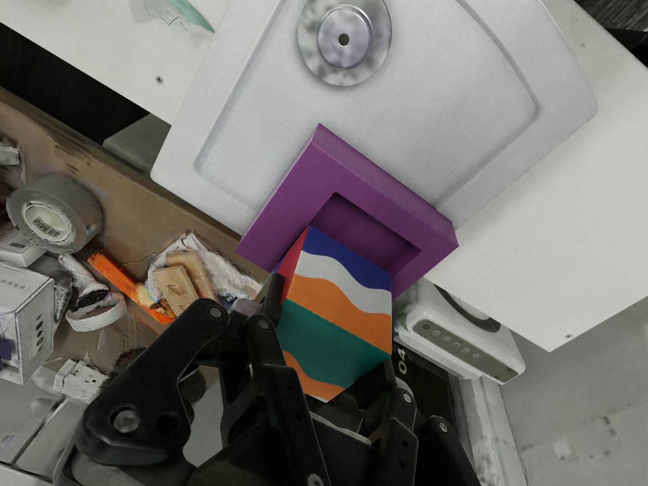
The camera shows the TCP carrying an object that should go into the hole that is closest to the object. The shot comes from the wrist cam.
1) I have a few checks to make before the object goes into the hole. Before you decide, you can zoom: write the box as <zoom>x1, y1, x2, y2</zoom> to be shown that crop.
<zoom>110, 100, 420, 410</zoom>
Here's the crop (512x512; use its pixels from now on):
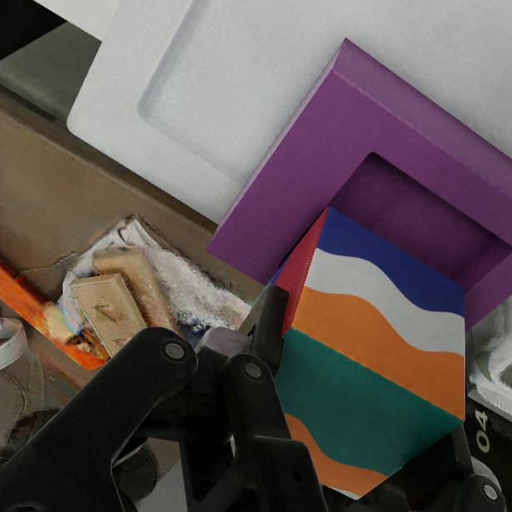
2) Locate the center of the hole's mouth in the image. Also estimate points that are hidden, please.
(391, 258)
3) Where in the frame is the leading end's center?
(354, 294)
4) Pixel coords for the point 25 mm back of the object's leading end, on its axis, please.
(344, 345)
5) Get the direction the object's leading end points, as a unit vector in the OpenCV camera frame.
[0.14, -0.59, 0.79]
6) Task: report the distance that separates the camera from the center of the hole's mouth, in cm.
22.3 cm
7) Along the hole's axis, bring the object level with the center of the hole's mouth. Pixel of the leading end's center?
(357, 277)
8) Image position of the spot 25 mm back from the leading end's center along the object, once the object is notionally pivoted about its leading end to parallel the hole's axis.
(345, 344)
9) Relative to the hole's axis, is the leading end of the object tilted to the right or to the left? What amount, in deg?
right, 1°
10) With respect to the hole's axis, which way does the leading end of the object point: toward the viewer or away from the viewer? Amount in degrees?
toward, 1°
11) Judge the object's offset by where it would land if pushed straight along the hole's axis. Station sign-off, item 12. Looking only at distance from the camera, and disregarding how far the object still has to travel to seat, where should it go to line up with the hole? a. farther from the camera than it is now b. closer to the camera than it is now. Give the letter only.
b
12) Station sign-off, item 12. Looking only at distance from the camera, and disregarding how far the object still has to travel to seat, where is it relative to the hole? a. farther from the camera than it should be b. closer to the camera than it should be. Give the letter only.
a
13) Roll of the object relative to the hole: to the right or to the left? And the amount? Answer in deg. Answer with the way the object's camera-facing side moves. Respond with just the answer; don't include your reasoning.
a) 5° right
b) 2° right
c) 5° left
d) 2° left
d
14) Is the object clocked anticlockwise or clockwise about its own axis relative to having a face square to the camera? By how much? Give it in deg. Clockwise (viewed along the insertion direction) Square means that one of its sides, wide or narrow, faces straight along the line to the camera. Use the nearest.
clockwise, 24°
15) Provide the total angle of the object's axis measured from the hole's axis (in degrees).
2°
